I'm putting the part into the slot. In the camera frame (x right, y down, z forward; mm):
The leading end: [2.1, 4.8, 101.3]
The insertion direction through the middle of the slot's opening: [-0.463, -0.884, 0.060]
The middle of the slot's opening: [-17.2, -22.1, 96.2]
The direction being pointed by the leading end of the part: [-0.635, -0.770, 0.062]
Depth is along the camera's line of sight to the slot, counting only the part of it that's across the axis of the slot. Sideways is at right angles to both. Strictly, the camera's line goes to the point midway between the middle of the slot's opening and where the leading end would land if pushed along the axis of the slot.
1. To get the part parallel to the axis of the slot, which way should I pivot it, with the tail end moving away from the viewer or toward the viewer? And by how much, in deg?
0°
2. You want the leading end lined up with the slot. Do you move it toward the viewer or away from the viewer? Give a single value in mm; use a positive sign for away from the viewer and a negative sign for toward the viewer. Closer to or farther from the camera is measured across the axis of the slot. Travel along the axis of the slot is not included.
-7.0
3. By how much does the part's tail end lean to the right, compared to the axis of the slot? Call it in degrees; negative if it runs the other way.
12
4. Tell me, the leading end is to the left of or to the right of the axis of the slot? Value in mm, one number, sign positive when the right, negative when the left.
4.8
